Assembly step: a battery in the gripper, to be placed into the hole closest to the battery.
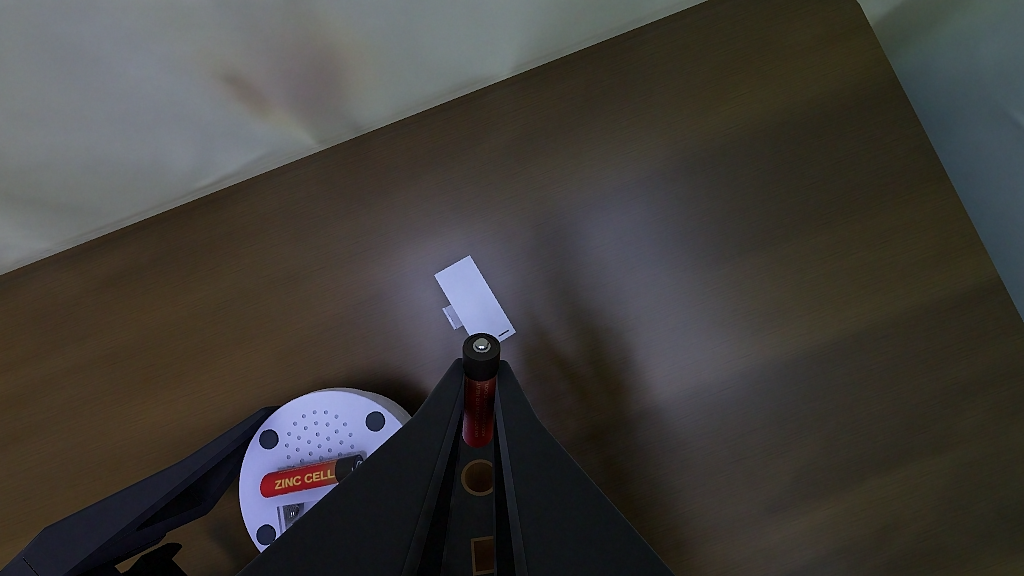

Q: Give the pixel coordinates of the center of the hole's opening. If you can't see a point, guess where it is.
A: (480, 476)
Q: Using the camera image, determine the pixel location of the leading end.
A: (477, 434)
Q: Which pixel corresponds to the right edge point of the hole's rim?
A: (496, 477)
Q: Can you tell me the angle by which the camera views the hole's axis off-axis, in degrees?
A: 32
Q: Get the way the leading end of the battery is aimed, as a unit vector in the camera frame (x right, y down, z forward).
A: [-0.08, 0.79, 0.61]
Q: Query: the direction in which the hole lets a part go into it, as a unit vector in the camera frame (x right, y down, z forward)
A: [-0.09, 0.87, 0.49]
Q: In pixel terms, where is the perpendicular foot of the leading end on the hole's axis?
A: (484, 427)
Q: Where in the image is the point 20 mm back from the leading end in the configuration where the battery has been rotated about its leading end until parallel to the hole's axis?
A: (480, 391)
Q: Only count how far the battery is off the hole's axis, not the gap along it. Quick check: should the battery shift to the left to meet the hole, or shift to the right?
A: It should shift to the right.
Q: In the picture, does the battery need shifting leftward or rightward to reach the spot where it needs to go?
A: It needs shifting rightward.
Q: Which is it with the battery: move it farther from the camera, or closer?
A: Move it farther from the camera, 3.0 mm.
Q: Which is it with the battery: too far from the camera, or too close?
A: Too close to the camera, 3.0 mm.
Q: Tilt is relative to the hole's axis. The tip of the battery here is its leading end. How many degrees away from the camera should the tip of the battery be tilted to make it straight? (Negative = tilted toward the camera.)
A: -8°
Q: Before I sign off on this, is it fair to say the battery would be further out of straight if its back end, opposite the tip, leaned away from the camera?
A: No
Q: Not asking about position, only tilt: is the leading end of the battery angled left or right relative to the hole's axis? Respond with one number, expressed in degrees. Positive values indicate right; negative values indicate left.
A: 1
